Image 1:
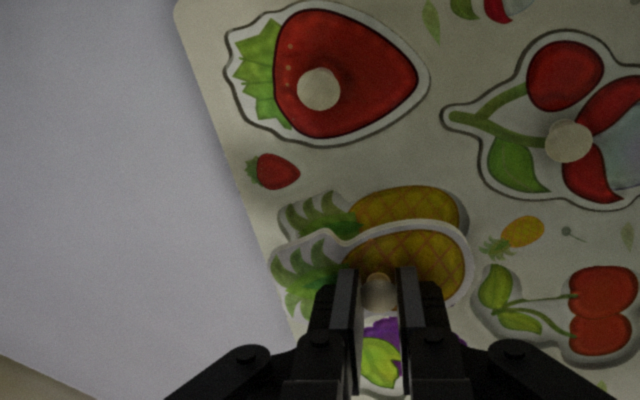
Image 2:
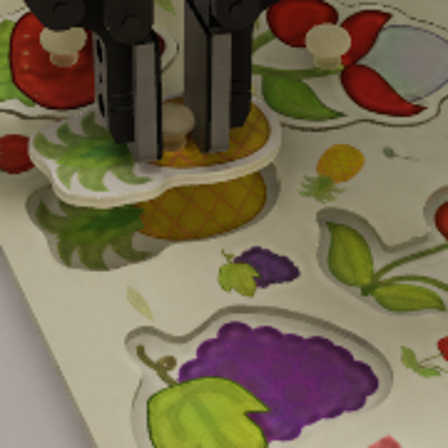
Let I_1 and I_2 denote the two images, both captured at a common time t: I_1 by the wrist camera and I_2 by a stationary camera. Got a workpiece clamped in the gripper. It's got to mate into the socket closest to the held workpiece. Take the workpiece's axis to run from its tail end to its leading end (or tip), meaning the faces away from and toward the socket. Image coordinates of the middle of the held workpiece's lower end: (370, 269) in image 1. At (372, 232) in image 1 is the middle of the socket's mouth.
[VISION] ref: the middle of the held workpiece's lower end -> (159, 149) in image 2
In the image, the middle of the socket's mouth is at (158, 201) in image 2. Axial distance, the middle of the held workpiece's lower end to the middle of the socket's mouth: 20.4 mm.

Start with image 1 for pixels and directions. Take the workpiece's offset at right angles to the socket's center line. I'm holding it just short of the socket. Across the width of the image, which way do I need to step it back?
To the left.
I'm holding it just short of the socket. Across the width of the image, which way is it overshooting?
To the right.
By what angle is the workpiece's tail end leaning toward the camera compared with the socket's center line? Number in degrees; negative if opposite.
8
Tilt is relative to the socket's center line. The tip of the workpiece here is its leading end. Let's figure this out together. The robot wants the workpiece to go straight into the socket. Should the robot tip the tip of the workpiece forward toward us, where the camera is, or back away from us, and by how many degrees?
Forward toward us, 8 degrees.
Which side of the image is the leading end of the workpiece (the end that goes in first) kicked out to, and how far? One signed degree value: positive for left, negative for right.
4°
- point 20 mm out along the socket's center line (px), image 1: (368, 269)
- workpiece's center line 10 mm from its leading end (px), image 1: (370, 287)
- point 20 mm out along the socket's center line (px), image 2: (156, 150)
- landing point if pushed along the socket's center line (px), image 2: (161, 201)
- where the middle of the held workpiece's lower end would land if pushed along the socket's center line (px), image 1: (375, 232)
